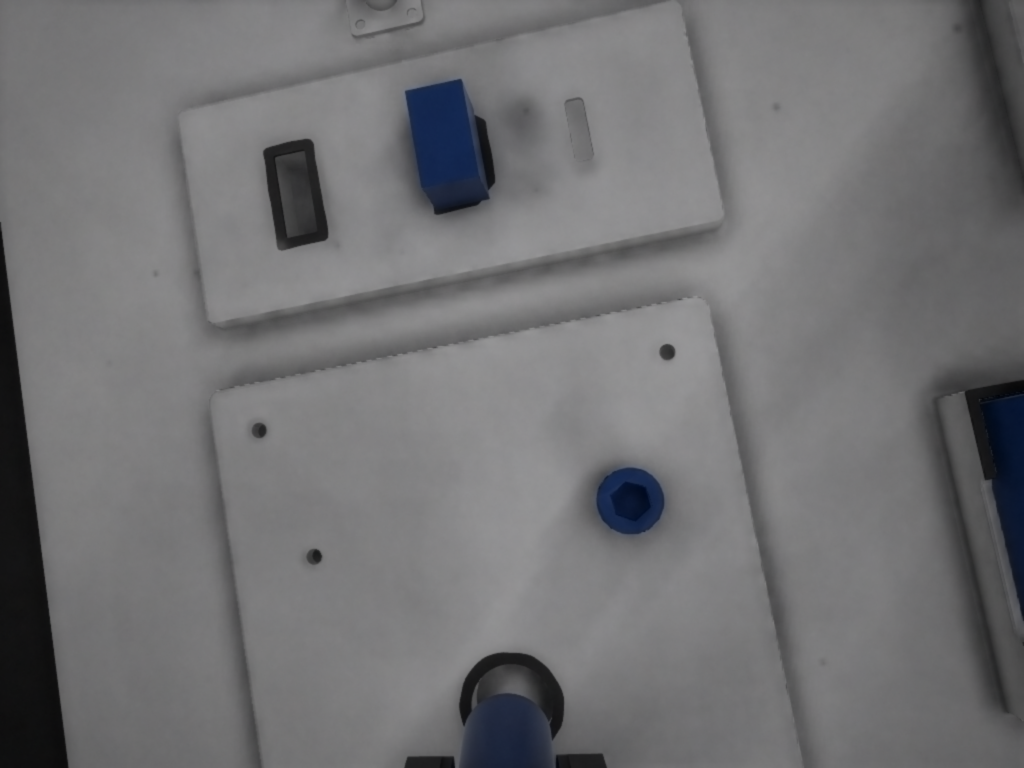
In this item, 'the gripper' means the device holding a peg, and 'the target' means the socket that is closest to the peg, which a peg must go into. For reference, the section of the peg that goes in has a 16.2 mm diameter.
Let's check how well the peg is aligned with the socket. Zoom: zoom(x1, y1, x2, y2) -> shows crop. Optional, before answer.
zoom(420, 598, 590, 768)
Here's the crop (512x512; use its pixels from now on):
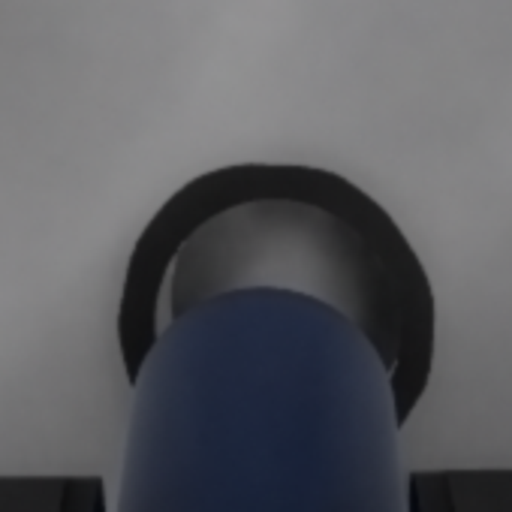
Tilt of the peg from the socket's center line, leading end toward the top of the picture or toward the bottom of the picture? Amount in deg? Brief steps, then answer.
Leading end at [262, 416]
10 mm back along its center line: [261, 477]
If it were straight, that would be at [242, 460]
The difference has a component of 17.6 px toward the bottom of the picture
At about 17.85 px/mm, that's 17.6 / 17.85 = 1.0 mm
Its rear end leans asin(1.0 / 10) = 6° that way, so its leading end points toward the top of the picture
=> up, 6 degrees
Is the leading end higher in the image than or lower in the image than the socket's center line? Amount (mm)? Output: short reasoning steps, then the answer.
Leading end at [262, 416], socket at [277, 325]
Gap along the axis ≈ 24.7 mm
Pushed straight in, it lands at [304, 327]
Its miss has a component of 1.0 px toward the bottom of the picture
Scale that way ≈ 14.86 px/mm
Offset = 1.0 / 14.86 = 0.1 mm
=> lower, 0.1 mm
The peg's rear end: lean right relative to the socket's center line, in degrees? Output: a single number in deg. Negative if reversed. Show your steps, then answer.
Leading end at [262, 416]
10 mm back along its center line: [261, 477]
If it were straight, that would be at [242, 460]
The difference has a component of 18.9 px right
At about 17.21 px/mm, that's 18.9 / 17.21 = 1.1 mm
Its rear end leans asin(1.1 / 10) = 6° that way, so its leading end points left
=> +6
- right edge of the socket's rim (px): [401, 328]
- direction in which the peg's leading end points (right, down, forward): [0.00, 0.00, 1.00]
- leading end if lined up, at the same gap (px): [232, 414]
